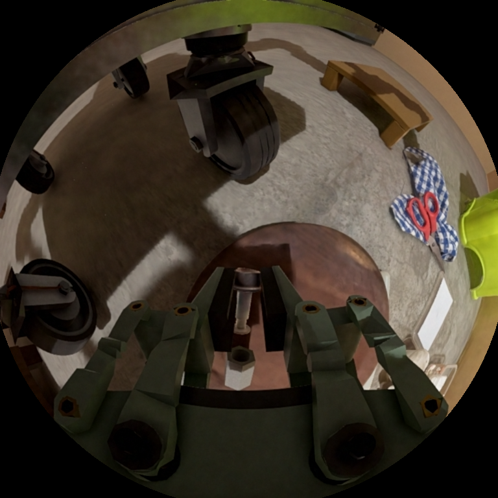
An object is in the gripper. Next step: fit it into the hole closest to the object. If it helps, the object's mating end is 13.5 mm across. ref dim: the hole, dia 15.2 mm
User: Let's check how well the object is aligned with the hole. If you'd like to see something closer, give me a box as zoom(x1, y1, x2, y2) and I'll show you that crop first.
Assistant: zoom(150, 230, 300, 380)
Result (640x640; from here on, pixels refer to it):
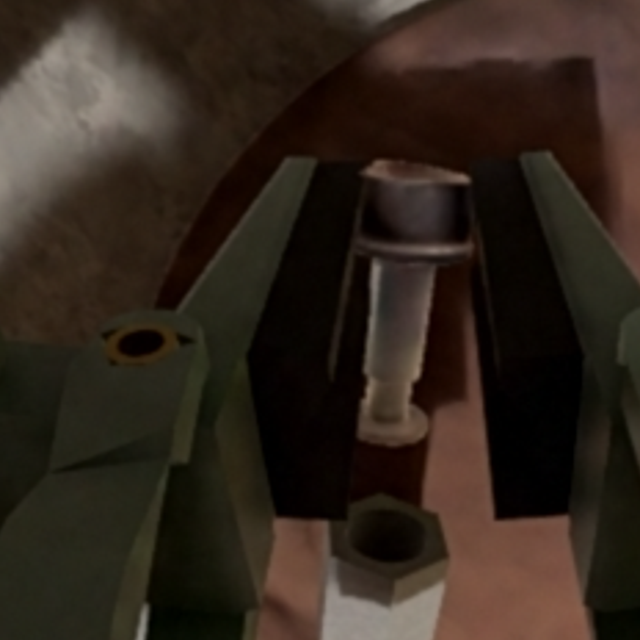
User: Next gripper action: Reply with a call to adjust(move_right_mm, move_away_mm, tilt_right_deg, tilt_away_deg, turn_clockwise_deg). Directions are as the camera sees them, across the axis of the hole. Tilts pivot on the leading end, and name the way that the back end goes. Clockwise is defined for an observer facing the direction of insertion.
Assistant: adjust(3.1, 4.5, 1, -6, 0)
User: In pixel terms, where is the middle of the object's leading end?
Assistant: [384, 427]
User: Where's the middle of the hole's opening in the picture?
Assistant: [387, 534]
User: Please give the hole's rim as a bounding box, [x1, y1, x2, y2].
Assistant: [346, 508, 428, 563]
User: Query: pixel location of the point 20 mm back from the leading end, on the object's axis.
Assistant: [398, 313]
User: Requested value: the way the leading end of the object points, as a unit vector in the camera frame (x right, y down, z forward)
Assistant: [-0.12, 0.99, 0.05]
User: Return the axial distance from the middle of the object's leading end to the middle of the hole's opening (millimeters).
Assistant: 28.0
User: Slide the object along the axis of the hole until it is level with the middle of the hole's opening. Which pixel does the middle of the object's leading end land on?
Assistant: [367, 548]
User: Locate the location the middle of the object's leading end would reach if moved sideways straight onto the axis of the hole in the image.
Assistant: [405, 414]
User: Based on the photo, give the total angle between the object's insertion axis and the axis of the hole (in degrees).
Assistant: 6
